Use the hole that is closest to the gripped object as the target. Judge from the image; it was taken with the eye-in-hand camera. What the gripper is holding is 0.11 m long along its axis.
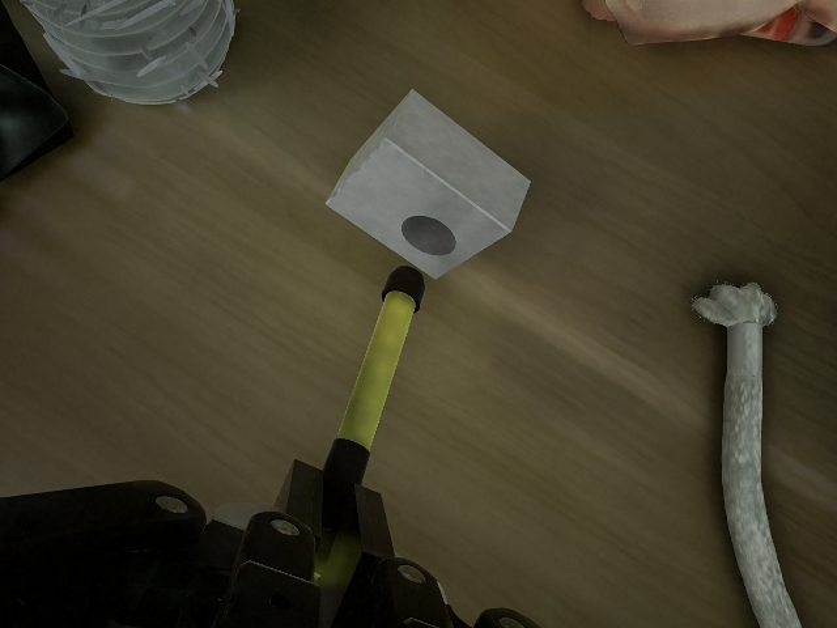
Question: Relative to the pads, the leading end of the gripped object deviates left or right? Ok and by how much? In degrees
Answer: 4 degrees right
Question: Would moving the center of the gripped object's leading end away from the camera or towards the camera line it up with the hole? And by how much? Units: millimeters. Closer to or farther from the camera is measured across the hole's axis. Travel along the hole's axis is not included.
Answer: 3.3 mm away
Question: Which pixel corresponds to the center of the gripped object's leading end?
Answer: (409, 277)
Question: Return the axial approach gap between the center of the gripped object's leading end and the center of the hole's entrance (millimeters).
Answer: 18.4
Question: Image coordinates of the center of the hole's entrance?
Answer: (428, 236)
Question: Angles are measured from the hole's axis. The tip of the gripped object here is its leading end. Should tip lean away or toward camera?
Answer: toward
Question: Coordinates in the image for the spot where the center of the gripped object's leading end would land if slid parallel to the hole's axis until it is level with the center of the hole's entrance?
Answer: (430, 230)
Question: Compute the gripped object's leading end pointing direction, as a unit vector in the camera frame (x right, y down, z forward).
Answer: [0.32, -0.77, 0.55]
